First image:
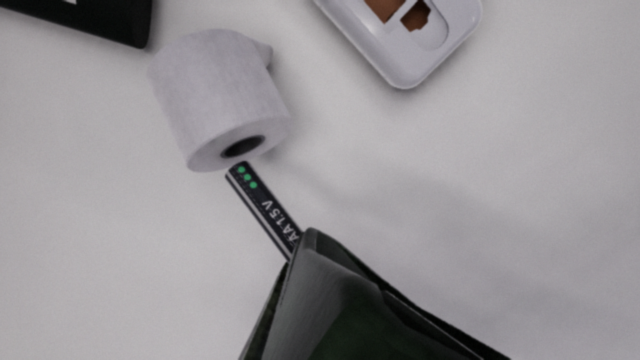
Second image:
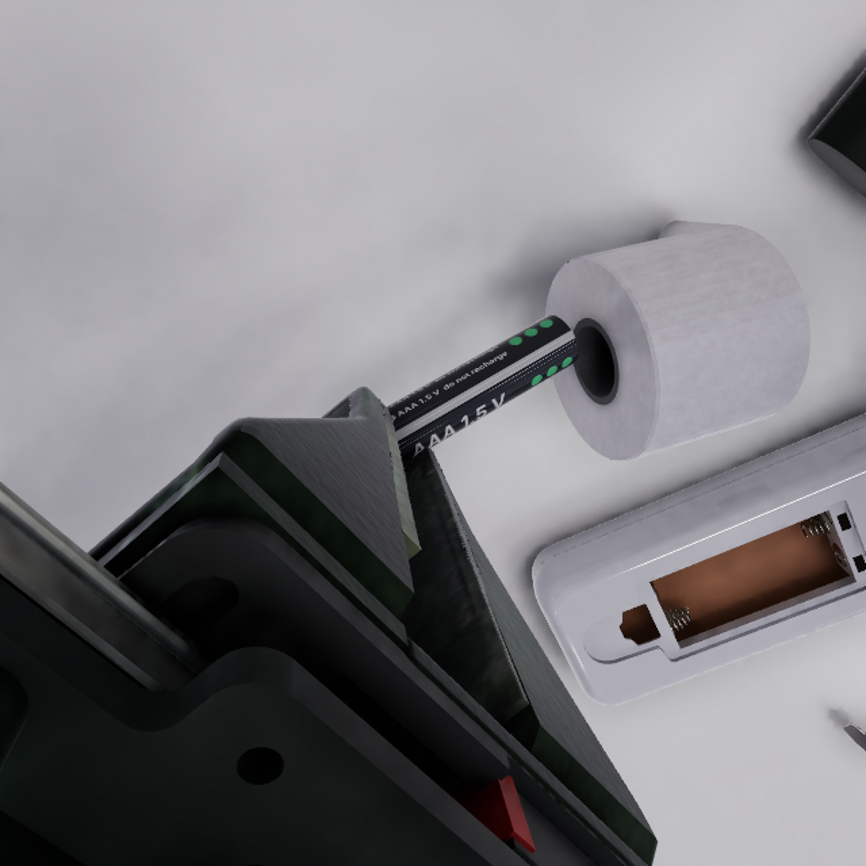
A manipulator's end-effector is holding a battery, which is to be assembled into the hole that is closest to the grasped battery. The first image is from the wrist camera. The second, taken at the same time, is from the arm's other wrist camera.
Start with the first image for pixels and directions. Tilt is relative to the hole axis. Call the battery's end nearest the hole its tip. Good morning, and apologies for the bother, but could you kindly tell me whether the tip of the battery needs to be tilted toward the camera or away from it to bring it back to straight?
Toward

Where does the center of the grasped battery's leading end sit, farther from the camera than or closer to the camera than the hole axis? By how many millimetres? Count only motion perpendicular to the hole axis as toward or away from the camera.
Farther, 2.4 mm

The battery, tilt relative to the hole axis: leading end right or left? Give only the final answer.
Left

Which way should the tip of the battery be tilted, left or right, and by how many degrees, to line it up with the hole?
Right, 11 degrees

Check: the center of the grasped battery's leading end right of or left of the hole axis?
Left
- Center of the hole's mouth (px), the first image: (243, 147)
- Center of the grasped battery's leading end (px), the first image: (236, 169)
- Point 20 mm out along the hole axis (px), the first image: (267, 196)
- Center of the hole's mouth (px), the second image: (594, 361)
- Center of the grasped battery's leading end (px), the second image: (563, 337)
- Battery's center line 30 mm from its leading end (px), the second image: (431, 414)
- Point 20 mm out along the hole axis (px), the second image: (500, 386)
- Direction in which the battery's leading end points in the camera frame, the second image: [0.83, -0.49, 0.26]
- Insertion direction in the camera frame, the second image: [0.93, -0.26, 0.27]
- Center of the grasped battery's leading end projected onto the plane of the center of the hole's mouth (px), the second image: (590, 330)
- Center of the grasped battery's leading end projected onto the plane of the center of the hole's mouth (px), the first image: (229, 155)

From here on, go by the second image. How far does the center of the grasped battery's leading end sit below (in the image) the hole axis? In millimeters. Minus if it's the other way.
-5.9

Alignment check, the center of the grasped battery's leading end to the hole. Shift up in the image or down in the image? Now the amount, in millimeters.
Down, 5.9 mm

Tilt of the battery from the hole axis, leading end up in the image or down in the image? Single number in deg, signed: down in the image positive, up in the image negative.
-14
